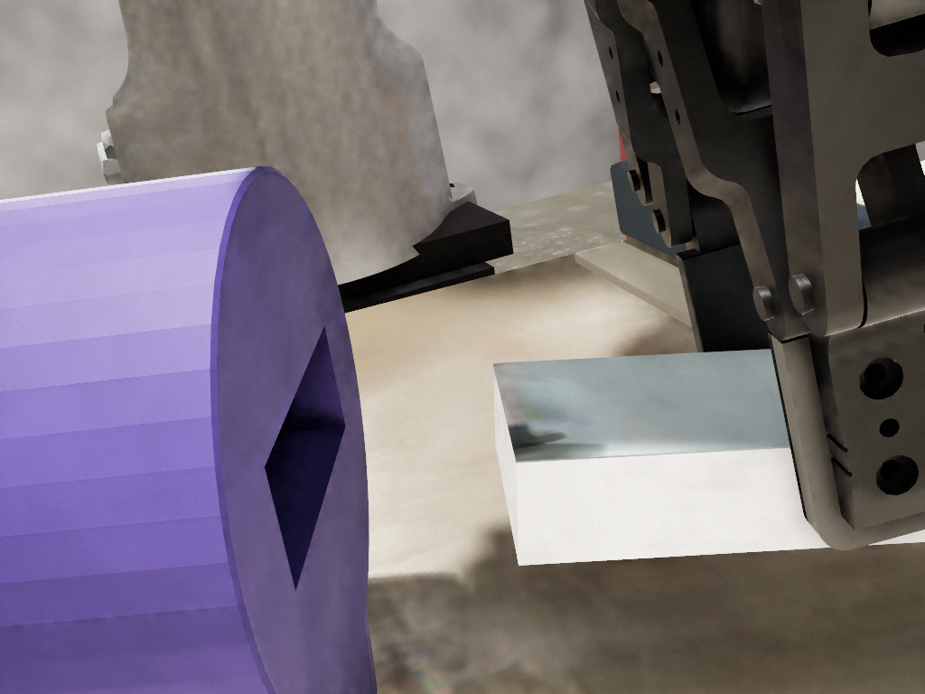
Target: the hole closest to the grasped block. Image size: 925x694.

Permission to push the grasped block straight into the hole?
No. Swing the grasped block's back end 3° toward the top of the picture and 7° to the near side, pivoting on its leading end. Turn it 6° counterclockwise, as seen from its back end. Shift the grasped block 5 mm toward the top of the picture and 12 mm to the near side. Then guide it straight in.
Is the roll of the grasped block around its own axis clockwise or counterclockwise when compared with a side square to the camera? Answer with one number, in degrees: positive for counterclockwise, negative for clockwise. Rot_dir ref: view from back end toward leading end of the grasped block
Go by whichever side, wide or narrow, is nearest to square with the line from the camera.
23
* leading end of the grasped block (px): (504, 452)
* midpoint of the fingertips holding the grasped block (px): (810, 437)
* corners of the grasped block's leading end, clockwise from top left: (492, 363), (516, 461), (518, 565), (495, 446)
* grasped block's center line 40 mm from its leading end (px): (716, 441)
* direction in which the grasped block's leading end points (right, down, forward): [-1.00, 0.05, -0.03]
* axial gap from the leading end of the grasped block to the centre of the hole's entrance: 33 mm
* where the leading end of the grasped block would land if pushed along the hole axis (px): (329, 470)
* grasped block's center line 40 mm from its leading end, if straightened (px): (720, 431)
